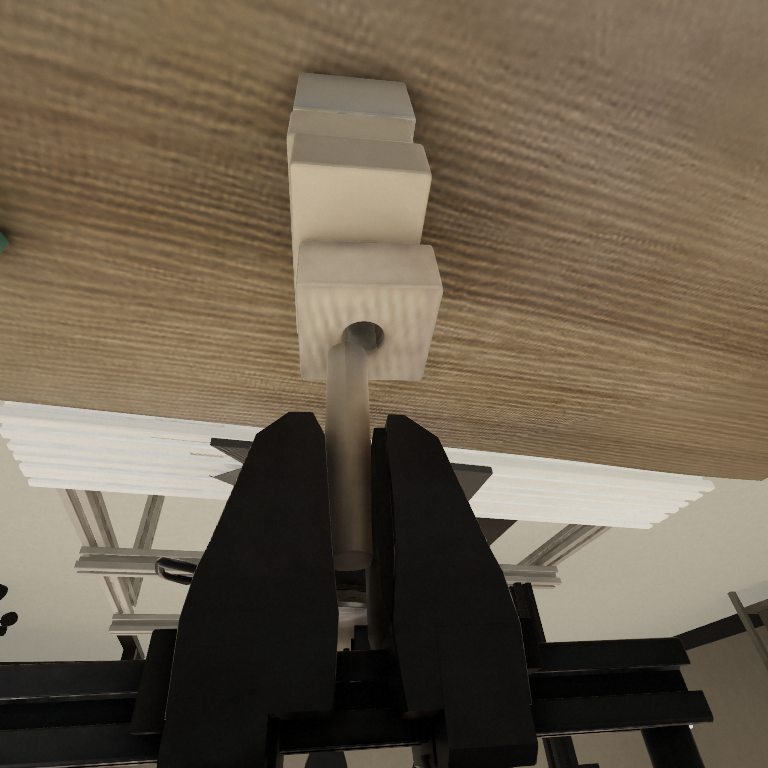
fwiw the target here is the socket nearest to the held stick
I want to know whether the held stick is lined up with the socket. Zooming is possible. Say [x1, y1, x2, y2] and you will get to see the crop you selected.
[250, 250, 470, 470]
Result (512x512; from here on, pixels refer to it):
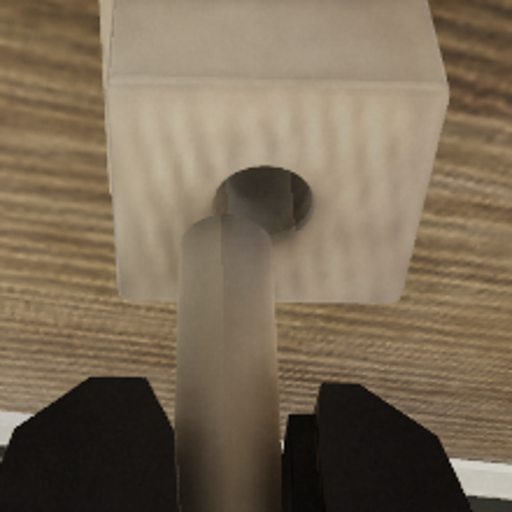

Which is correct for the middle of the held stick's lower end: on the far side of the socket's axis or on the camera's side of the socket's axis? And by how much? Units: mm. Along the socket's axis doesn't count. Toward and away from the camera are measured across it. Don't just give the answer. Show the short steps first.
Leading end at (225,245), socket at (263,207)
Gap along the axis ≈ 0.3 mm
Pushed straight in, it lands at (225,243)
Its miss has a component of 35.5 px away from the camera
Scale that way ≈ 7.27 px/mm
Offset = 35.5 / 7.27 = 4.9 mm
=> Far side, 4.9 mm

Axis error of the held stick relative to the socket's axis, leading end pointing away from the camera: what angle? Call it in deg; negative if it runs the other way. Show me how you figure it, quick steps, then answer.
If it were straight, the held stick would be seen about 45° from end-on
It's seen about 46° from end-on
Its rear end leans 46 - 45 = 1° away from the camera, so its leading end points towards the camera
=> -1

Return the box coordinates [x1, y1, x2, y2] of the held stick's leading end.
[179, 212, 271, 276]

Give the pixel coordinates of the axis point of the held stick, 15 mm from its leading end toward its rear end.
(227,364)

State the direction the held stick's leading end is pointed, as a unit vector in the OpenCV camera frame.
[-0.06, -0.76, 0.65]

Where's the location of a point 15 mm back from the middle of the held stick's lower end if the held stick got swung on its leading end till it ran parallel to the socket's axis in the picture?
(227,363)

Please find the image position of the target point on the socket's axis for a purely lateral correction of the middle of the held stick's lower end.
(263,208)
